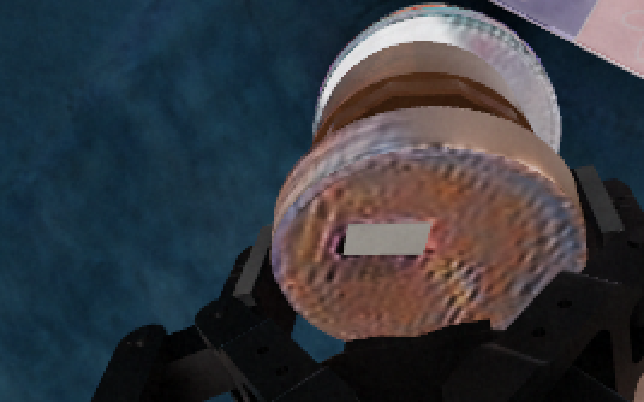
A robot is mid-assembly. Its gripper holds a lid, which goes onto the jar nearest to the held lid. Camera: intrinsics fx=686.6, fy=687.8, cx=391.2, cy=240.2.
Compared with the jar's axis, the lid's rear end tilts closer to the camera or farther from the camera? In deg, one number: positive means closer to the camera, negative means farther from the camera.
-21
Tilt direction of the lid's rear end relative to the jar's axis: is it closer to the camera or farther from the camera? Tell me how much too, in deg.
21° farther
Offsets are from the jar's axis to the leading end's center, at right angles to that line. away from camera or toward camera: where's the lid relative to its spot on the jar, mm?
toward camera, 4 mm
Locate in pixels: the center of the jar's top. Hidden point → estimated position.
(426, 208)
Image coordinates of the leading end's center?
(426, 228)
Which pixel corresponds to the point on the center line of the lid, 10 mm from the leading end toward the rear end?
(428, 255)
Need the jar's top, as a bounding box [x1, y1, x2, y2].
[304, 89, 547, 310]
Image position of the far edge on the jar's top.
(434, 312)
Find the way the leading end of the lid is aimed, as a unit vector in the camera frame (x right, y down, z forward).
[-0.01, -0.74, 0.67]
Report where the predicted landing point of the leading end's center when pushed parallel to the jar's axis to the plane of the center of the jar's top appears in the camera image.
(423, 195)
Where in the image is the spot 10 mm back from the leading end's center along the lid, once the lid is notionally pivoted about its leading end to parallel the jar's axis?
(427, 244)
